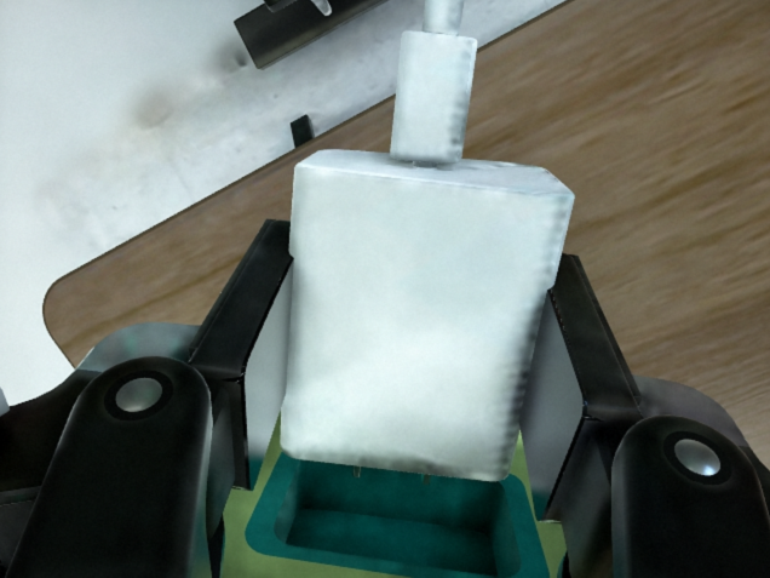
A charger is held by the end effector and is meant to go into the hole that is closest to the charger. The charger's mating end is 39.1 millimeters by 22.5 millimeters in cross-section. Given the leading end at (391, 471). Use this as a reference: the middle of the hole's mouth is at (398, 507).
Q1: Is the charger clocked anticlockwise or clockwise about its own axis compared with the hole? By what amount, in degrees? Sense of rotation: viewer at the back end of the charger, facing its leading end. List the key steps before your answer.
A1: Across its leading end, its midline runs from (353, 467) to (428, 475)
Matched to the hole, that would run from (353, 466) to (428, 475)
So it's rolled about 1° anticlockwise
Answer: anticlockwise, 1 deg
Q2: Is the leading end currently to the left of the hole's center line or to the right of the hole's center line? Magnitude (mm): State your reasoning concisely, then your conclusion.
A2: Leading end at (391, 471), hole at (398, 507)
Gap along the axis ≈ 6.4 mm
Pushed straight in, it lands at (387, 499)
Its miss has a component of 12.8 px to the left
Scale that way ≈ 5.3 px/mm
Offset = 12.8 / 5.3 = 2.4 mm
Answer: left, 2.4 mm
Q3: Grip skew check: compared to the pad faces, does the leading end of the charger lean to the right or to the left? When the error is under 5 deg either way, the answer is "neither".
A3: neither
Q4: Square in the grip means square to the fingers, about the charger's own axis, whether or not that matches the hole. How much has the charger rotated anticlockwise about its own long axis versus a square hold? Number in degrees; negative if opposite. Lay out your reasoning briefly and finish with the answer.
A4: Across its leading end, its midline runs from (353, 467) to (428, 475)
Square in the fingers, that would run from (353, 466) to (428, 475)
So it's rolled about 2° anticlockwise
Answer: +2
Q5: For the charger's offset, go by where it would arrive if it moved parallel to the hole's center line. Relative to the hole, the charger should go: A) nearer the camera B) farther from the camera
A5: A
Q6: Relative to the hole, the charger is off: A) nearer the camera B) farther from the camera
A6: B
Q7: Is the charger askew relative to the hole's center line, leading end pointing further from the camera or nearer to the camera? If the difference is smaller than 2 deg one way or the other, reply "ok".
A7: further
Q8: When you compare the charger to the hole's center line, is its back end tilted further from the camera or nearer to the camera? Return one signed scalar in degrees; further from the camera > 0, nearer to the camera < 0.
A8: -3
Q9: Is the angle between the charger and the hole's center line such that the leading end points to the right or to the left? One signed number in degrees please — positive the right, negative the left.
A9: +1
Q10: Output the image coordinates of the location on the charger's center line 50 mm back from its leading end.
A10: (425, 208)
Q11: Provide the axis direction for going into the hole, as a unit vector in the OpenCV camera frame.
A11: [-0.12, 0.94, 0.31]
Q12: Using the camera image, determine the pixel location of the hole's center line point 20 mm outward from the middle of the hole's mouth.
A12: (413, 414)
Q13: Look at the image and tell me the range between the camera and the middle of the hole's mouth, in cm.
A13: 11.0 cm
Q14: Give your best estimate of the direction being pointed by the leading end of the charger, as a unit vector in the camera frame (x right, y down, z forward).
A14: [-0.10, 0.93, 0.35]
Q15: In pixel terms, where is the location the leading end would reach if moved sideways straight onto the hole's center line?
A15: (403, 478)
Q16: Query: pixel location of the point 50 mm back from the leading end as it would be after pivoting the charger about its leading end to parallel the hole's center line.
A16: (429, 206)
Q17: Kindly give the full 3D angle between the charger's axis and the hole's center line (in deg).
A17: 3 deg
